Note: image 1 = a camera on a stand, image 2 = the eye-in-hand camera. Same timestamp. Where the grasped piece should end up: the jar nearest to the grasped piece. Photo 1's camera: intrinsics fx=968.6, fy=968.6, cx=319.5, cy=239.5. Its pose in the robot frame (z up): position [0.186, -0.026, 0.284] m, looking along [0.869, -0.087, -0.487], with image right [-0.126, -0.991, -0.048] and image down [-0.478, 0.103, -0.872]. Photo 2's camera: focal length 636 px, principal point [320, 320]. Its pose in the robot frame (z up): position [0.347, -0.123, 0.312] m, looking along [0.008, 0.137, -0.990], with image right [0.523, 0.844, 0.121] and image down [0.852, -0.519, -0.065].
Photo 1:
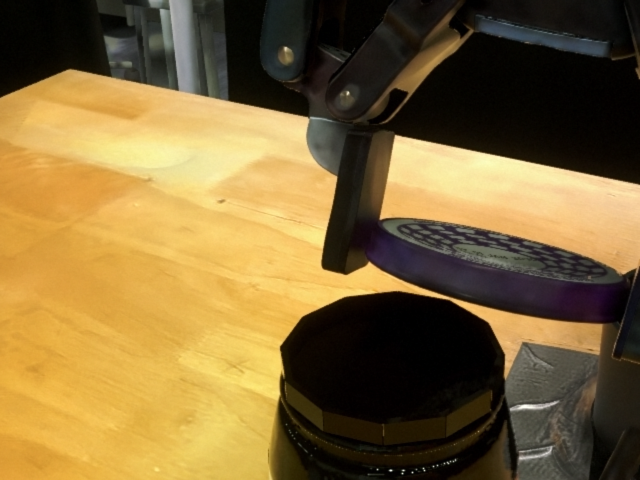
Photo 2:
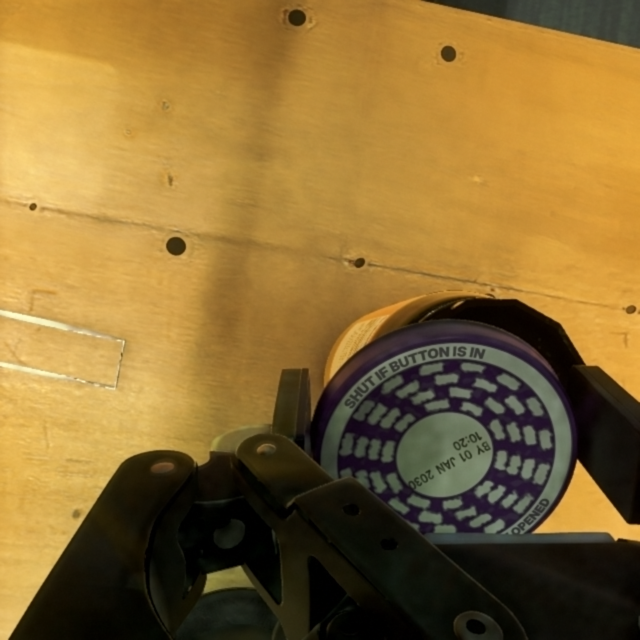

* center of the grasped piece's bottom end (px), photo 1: [492, 282]
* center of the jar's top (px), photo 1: [391, 350]
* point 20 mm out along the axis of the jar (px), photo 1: [390, 287]
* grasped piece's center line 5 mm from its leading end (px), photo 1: [496, 263]
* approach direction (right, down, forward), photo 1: [0.05, 0.87, 0.49]
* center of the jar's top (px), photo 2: [496, 397]
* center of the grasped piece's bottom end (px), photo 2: [439, 441]
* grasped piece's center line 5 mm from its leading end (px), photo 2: [443, 451]
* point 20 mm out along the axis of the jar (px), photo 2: [525, 401]
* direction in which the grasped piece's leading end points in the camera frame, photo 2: [-0.02, -0.33, 0.94]
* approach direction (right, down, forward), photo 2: [-0.12, 0.06, 0.99]
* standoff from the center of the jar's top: 21.1 mm
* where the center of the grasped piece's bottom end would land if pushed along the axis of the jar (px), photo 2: [416, 432]
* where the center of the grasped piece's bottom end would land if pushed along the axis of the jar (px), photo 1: [489, 349]

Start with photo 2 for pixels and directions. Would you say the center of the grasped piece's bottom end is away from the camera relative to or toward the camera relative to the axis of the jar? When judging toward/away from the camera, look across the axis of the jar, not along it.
toward

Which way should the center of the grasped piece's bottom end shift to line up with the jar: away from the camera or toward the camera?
away

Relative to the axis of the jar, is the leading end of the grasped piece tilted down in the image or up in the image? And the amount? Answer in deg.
up, 24°

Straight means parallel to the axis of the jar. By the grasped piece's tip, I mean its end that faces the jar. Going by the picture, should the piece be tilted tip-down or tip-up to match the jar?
tip-down

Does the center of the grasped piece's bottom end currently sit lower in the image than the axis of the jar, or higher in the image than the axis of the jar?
lower

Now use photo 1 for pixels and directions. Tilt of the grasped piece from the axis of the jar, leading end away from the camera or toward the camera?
toward
